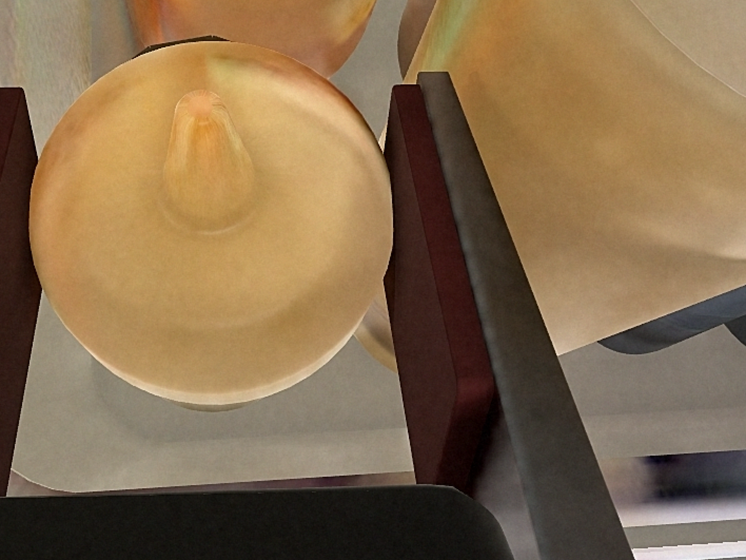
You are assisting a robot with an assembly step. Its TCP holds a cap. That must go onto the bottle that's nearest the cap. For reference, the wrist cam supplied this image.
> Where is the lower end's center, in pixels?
[216, 236]
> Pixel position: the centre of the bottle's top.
[202, 149]
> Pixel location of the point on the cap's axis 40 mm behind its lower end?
[200, 112]
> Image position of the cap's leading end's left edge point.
[48, 249]
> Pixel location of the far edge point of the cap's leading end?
[205, 83]
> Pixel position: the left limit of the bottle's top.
[75, 158]
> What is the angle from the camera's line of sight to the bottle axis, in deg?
20.1°
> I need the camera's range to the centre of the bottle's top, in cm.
13.8 cm
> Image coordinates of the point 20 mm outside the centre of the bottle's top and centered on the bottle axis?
[198, 94]
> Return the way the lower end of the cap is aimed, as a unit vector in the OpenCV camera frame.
[-0.03, 0.31, 0.95]
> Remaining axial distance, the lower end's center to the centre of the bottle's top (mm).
12.2 mm
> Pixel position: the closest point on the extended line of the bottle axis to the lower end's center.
[200, 118]
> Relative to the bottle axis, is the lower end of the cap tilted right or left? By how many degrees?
right, 1.1°
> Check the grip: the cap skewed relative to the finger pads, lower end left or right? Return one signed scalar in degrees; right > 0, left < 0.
+0.7
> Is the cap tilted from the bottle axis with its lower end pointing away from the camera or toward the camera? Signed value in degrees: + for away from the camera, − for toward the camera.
-0.8
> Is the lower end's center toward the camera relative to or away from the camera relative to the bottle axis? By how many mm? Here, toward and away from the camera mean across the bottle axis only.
toward, 16.2 mm
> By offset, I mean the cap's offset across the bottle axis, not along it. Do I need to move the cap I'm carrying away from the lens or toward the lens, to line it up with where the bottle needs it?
I need to move it away from the lens.
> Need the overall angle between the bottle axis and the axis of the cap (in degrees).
1.4°
